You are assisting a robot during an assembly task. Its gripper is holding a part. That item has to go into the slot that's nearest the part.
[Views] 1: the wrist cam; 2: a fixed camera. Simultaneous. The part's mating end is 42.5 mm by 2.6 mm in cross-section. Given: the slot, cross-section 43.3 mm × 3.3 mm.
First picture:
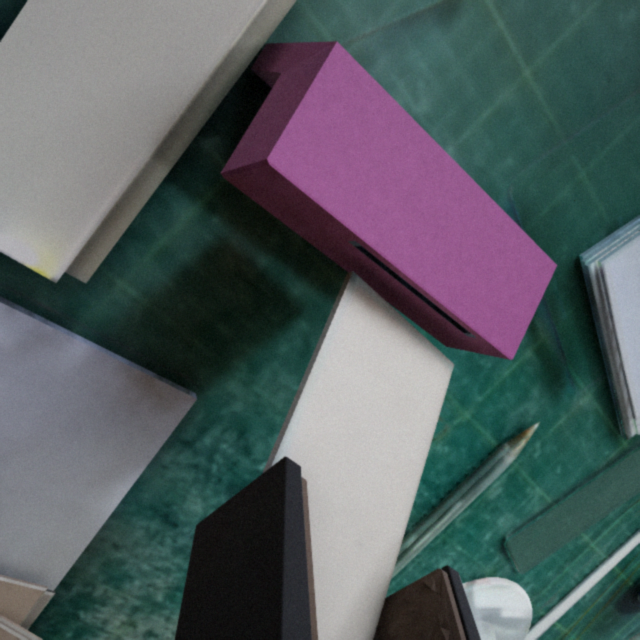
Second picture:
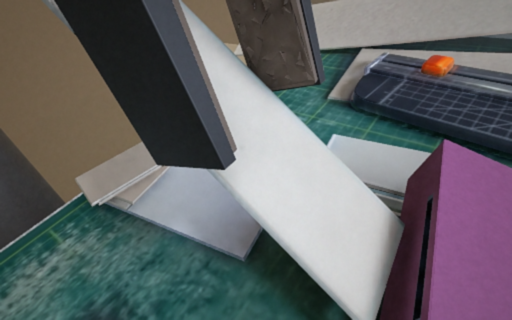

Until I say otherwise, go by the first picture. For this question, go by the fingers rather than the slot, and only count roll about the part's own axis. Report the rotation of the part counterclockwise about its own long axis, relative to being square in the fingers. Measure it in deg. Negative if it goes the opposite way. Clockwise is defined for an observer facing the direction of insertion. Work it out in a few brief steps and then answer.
Across its leading end, its midline runs from x=350, y=271 to x=452, y=361
Square in the fingers, that would run from x=351, y=271 to x=450, y=361
So it's rolled about 1° counterclockwise
=> +1

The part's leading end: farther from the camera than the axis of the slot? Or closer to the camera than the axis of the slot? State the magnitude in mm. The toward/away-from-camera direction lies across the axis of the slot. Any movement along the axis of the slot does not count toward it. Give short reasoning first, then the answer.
The first picture: leading end at x=403, y=319, slot at x=416, y=292
The second picture: leading end at x=389, y=271, slot at x=424, y=249
Let g be the gap along the axis, d the offset away from the first picture's camera, and s the offset to the right in the first picture
s ≈ 0.2 mm
In the first picture it looks 7.9 mm out along the axis: 0.96 g + 0.29 d = 7.9
In the second picture it looks 11.0 mm across the axis (down is positive): 0.98 d + 0.22 s = 11.0
Solving: g = 4.9 mm, d = 11.2 mm
=> 11.2 mm farther

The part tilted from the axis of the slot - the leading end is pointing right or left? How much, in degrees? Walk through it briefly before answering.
Leading end at x=403, y=319
50 mm back along its center line: x=343, y=490
If it were straight, that would be at x=317, y=486
The difference has a component of 23.7 px right
At about 4.14 px/mm, that's 23.7 / 4.14 = 5.7 mm
Its rear end leans asin(5.7 / 50) = 7° that way, so its leading end points left
=> 7° left

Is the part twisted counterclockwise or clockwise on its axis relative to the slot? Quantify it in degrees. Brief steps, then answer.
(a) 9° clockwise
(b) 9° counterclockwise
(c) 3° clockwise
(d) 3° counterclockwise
Across its leading end, its midline runs from x=350, y=271 to x=452, y=361
Matched to the slot, that would run from x=353, y=270 to x=449, y=362
So it's rolled about 3° counterclockwise
=> d

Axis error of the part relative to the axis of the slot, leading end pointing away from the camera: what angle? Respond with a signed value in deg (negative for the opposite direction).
+20
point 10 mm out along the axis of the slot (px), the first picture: x=399, y=326
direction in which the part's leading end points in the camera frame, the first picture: [0.35, -0.79, 0.50]
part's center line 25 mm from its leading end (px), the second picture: x=332, y=214
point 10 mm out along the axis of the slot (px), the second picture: x=392, y=232
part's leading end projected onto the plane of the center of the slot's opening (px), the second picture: x=404, y=280
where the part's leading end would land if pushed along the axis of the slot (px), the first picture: x=411, y=303

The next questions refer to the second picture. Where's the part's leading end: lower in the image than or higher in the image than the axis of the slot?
lower

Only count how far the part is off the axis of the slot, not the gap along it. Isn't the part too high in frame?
No
